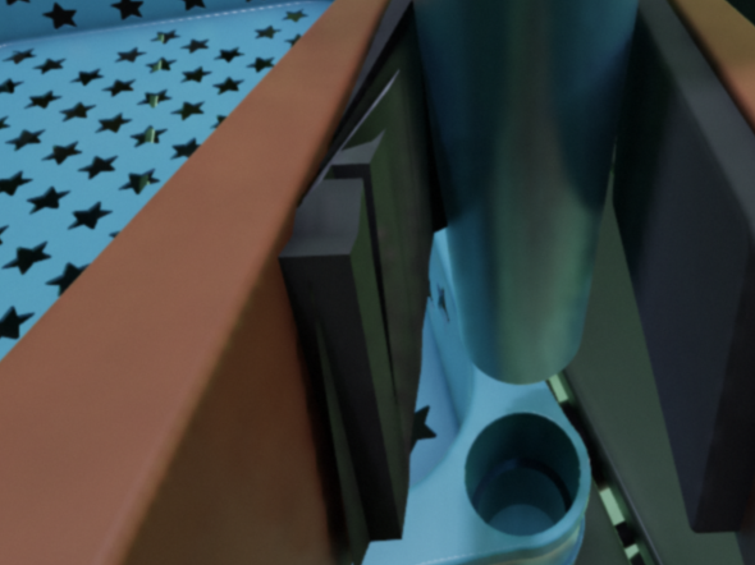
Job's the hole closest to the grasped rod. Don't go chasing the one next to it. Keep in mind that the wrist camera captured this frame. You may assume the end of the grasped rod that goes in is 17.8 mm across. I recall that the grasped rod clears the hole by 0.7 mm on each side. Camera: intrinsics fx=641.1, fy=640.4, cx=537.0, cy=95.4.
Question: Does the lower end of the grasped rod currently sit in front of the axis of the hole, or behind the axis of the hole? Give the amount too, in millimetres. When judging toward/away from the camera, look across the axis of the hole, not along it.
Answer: behind, 4.7 mm
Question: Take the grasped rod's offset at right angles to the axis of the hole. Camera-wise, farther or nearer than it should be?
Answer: Farther
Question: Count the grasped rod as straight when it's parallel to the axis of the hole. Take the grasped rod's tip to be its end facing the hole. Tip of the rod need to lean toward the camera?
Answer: Yes
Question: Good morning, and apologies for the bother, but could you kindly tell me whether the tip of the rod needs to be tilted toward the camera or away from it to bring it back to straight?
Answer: Toward
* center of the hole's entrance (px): (522, 469)
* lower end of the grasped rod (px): (521, 328)
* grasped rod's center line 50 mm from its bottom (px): (525, 49)
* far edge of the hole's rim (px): (523, 412)
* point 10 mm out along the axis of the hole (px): (523, 440)
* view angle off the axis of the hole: 23.4°
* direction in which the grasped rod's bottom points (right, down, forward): [-0.02, 0.76, 0.65]
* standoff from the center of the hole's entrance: 33.4 mm
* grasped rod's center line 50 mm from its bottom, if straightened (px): (525, 26)
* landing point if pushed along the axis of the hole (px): (519, 440)
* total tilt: 4.4°
